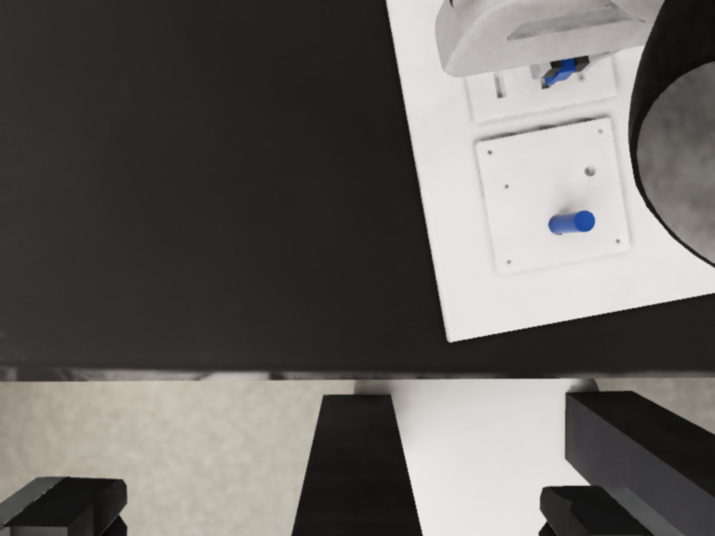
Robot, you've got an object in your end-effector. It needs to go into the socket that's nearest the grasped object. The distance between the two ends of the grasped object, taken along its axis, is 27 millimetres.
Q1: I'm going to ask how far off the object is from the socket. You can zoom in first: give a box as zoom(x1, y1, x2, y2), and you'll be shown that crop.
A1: zoom(500, 30, 600, 130)
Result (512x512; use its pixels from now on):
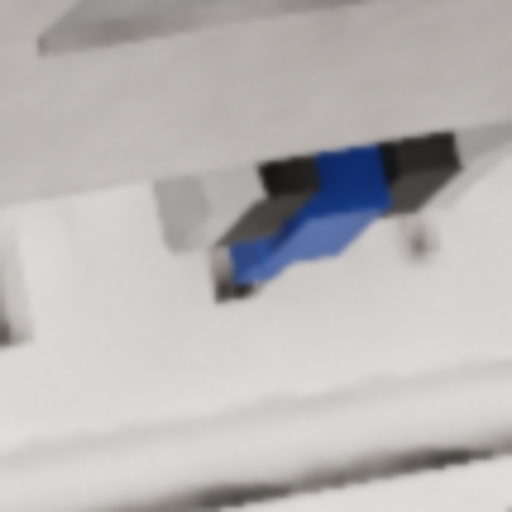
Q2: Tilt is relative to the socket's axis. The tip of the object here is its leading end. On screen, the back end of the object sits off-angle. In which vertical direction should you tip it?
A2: Down
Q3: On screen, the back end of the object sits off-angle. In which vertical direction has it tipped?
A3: Up
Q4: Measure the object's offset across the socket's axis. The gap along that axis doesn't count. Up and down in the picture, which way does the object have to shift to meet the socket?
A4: Up
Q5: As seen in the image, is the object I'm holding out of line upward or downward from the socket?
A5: downward
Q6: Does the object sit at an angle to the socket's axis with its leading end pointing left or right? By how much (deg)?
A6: Left, 0.3°
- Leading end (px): (252, 227)
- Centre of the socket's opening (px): (238, 237)
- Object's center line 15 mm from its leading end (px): (298, 180)
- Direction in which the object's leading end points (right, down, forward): [-0.01, 0.02, 1.00]
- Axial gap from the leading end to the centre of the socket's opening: 10.0 mm
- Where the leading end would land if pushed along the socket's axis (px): (224, 252)
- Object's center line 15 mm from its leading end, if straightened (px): (297, 187)
